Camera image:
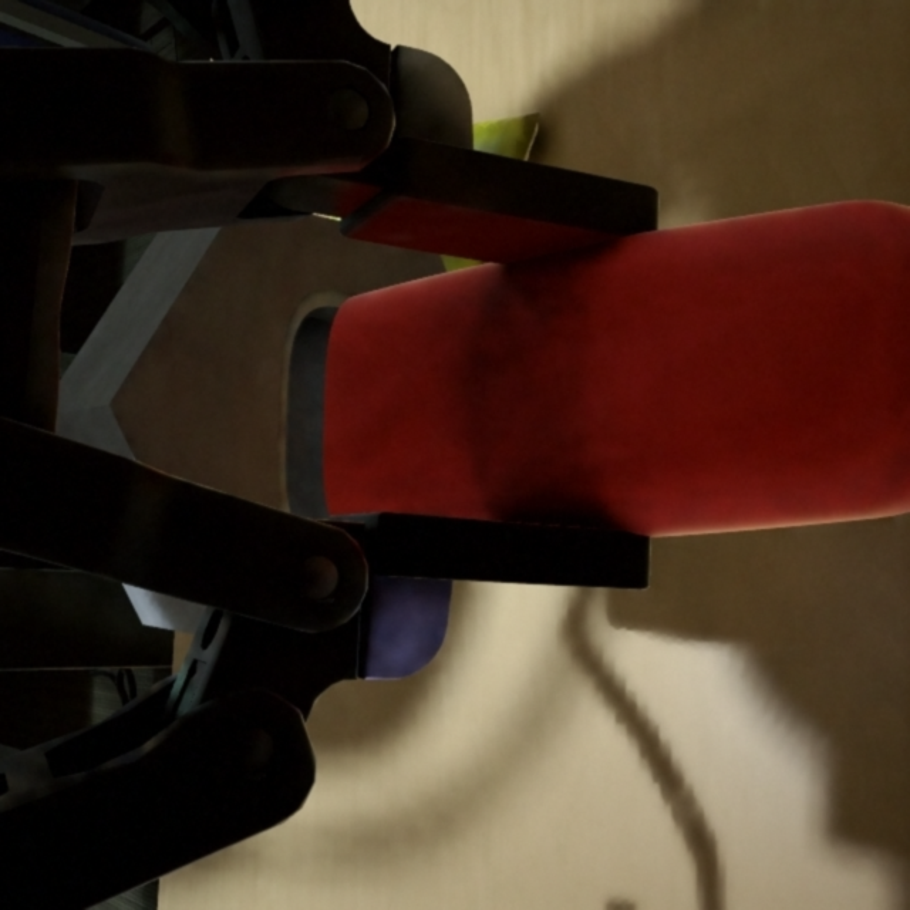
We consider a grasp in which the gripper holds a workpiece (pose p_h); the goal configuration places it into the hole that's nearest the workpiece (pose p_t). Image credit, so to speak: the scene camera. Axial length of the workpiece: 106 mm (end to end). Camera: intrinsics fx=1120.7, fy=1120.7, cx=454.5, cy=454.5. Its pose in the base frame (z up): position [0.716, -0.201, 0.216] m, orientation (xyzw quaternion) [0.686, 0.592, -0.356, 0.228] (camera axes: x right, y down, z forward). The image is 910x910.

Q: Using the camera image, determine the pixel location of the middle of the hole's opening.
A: (340, 425)

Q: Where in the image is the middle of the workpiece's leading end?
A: (370, 419)

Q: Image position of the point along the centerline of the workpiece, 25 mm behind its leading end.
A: (465, 407)

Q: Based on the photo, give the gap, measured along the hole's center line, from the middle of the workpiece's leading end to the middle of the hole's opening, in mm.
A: 31

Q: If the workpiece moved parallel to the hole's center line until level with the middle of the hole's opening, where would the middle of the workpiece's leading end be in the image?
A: (275, 428)

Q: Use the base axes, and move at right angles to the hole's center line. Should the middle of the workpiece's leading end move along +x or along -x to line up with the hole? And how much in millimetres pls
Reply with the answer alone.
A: 2 mm -x

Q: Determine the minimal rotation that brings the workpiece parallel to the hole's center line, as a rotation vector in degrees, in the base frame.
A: [-1, 0, -1]

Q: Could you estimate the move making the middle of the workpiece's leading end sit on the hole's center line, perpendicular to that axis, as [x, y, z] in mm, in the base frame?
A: [-2.3, 0.4, -14.8]

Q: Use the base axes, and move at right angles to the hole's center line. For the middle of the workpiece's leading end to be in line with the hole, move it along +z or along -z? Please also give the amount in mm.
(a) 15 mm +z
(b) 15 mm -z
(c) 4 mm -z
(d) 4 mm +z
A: b

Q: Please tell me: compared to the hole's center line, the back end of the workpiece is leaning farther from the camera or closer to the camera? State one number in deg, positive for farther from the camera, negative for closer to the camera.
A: -1

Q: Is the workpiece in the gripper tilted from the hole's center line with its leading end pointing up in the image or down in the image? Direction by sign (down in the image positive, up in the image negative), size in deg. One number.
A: +1

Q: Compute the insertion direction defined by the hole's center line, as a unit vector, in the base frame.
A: [-0.17, -0.99, 0.00]

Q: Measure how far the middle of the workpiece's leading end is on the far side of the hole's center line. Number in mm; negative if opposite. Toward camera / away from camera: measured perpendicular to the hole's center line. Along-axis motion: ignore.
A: -15

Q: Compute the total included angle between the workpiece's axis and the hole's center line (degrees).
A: 1
